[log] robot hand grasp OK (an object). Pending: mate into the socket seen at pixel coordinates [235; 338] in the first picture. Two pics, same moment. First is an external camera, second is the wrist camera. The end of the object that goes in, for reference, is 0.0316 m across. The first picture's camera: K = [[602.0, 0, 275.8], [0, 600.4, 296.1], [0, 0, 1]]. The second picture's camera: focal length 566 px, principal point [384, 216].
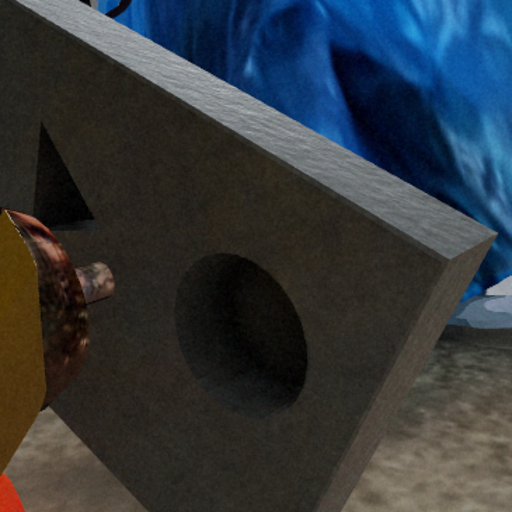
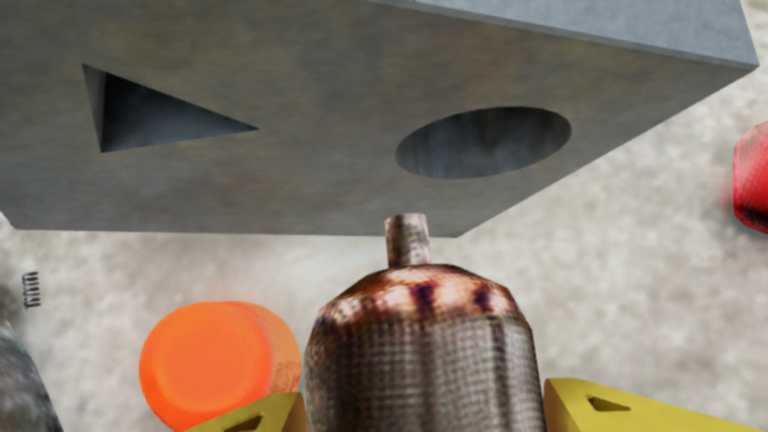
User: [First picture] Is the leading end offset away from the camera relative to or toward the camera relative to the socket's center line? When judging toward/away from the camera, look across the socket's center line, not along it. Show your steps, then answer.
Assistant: The first picture: leading end at [102, 280], socket at [235, 338]
The second picture: leading end at [405, 219], socket at [481, 148]
Let g be the gap along the axis, d the offset away from the first picture's camera, and s the offset downward in the first picture
s ≈ -19.0 mm
In the first picture it looks 17.1 mm out along the axis: 0.73 g + 0.67 d + 0.08 s = 17.1
In the second picture it looks -13.7 mm across the axis (right is positive): -0.97 d + 0.25 s = -13.7
Solving: g = 17.0 mm, d = 9.2 mm
So: away
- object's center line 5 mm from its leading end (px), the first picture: [78, 287]
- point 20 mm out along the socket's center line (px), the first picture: [156, 376]
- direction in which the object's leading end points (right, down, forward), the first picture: [0.62, -0.27, 0.73]
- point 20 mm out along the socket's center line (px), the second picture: [495, 247]
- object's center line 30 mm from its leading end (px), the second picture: [421, 412]
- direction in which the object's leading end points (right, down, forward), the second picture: [-0.07, -0.96, 0.29]
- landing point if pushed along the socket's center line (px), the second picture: [396, 125]
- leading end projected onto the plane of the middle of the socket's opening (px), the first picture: [171, 259]
